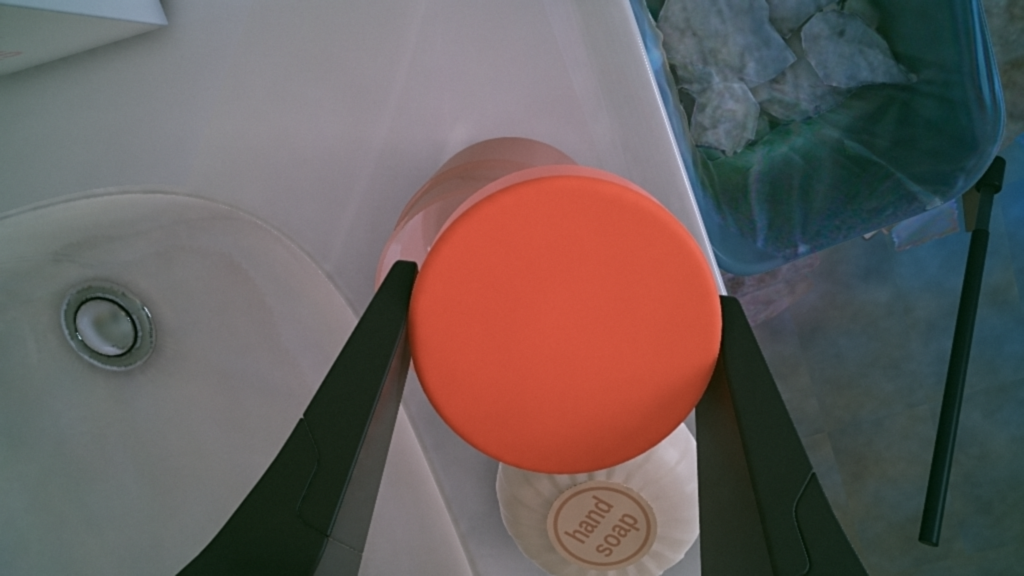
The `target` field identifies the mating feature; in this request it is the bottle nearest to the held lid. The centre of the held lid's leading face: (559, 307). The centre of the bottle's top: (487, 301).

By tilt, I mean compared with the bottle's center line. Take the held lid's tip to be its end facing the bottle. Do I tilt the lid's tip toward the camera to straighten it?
Yes.
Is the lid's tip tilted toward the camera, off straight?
No.
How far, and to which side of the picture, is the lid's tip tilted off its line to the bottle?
3° to the left
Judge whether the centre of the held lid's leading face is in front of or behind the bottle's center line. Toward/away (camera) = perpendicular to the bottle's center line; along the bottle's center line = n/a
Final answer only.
in front
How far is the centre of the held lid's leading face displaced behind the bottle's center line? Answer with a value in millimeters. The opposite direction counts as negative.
-4.9
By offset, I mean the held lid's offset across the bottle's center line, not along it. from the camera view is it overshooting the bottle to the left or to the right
to the right
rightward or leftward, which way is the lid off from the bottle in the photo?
rightward
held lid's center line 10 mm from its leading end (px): (562, 322)
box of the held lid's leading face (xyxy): [418, 164, 701, 436]
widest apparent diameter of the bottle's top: 231 px
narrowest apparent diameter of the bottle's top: 211 px
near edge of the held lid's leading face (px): (592, 167)
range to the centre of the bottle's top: 15.2 cm
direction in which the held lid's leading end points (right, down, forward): [0.02, -0.25, 0.97]
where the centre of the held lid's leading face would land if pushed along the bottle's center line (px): (560, 295)
